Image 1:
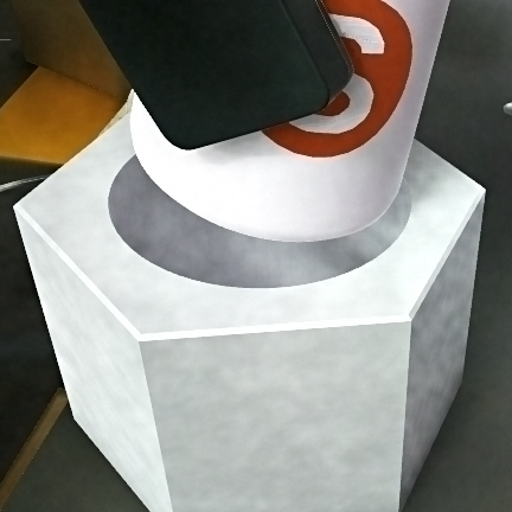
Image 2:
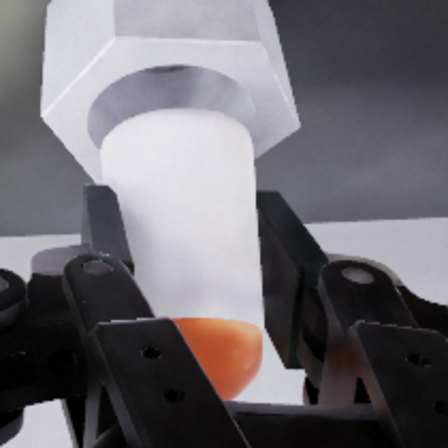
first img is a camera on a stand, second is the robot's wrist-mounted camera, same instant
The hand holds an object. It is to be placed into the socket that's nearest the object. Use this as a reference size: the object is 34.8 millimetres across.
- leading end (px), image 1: (268,164)
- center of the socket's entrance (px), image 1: (265,193)
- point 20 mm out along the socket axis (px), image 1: (256,59)
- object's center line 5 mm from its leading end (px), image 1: (275,134)
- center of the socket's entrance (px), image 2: (169,123)
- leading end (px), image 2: (174,137)
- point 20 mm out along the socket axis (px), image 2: (175,190)
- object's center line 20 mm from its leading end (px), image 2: (180,217)
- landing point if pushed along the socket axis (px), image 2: (172,123)
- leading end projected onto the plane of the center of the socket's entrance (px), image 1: (270,191)

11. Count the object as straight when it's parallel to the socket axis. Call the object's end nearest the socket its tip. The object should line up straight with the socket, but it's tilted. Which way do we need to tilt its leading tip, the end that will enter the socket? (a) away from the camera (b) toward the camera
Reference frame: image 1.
b

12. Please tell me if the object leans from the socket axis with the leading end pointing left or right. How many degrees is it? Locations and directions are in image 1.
13 degrees left

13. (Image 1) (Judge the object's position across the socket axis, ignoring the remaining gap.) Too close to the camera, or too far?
Too far.

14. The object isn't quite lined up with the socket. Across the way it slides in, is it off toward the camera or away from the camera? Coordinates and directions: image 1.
away

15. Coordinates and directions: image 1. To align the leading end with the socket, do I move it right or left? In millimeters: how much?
0.6 mm left

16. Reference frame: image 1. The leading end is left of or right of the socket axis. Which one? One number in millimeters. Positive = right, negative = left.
+0.6
